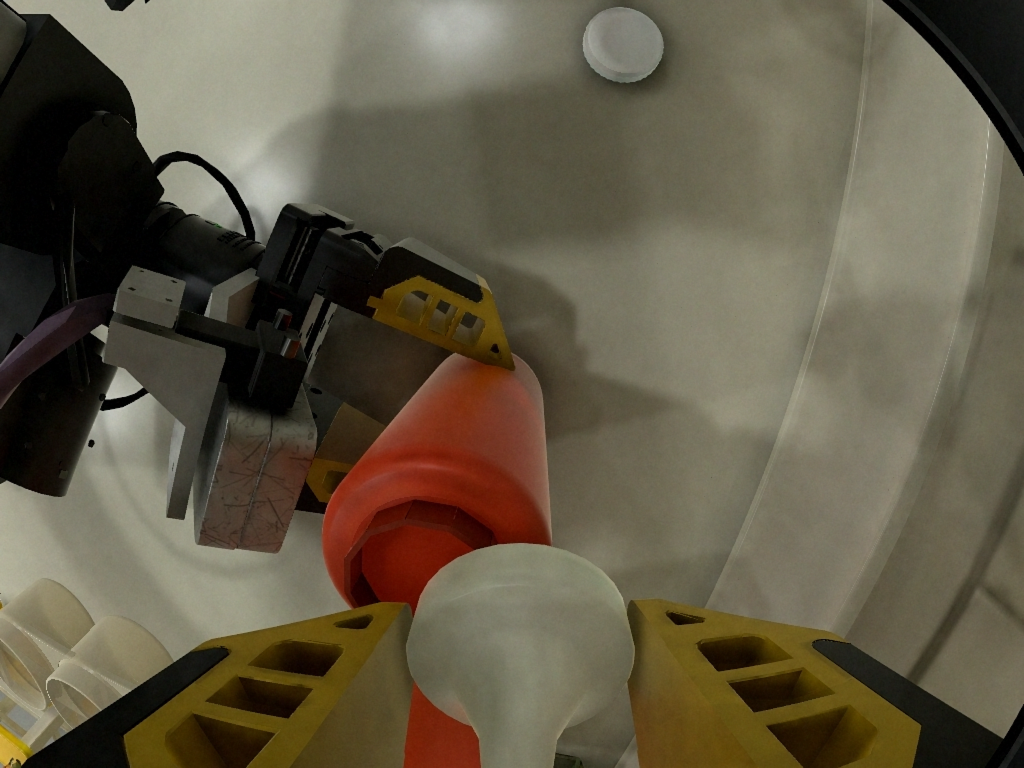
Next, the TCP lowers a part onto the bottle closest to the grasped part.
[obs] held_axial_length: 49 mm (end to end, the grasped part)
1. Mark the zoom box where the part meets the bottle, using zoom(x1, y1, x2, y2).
zoom(210, 208, 770, 768)
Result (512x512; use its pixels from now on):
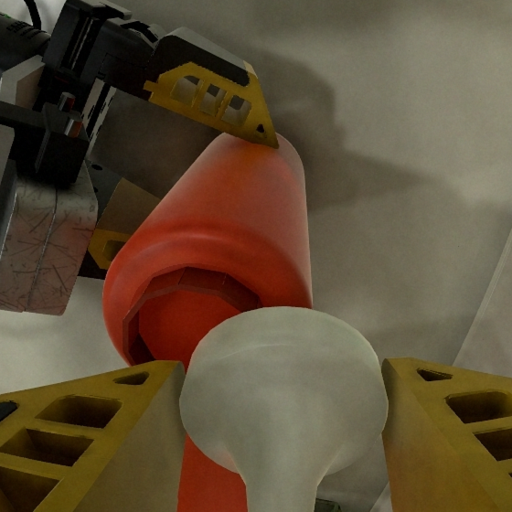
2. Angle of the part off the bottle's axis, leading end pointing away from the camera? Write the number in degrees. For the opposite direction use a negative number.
-1.3
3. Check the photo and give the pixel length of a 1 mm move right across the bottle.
4.4
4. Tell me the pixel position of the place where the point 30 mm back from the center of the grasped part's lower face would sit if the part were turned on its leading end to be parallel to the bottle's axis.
[280, 493]
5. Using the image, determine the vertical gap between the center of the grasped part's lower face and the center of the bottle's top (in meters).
0.007 m
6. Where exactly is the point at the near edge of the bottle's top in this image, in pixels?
[201, 286]
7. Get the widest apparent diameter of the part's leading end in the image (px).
191 px
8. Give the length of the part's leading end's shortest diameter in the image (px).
141 px
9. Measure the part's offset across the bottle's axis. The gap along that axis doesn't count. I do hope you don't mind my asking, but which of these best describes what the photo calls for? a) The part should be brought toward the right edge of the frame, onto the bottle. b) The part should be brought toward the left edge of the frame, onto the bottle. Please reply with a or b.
b
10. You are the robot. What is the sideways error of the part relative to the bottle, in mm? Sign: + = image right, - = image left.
+20 mm
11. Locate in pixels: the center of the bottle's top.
[194, 351]
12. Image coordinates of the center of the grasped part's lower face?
[284, 382]
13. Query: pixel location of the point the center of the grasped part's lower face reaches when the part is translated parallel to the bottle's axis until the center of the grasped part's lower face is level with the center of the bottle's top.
[285, 361]
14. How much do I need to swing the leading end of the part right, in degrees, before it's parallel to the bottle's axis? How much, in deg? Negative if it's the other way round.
0.4
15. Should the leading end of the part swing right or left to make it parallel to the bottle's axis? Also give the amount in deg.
right, 0.4 degrees
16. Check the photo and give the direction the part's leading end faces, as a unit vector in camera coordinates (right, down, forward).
[0.03, -0.26, 0.97]
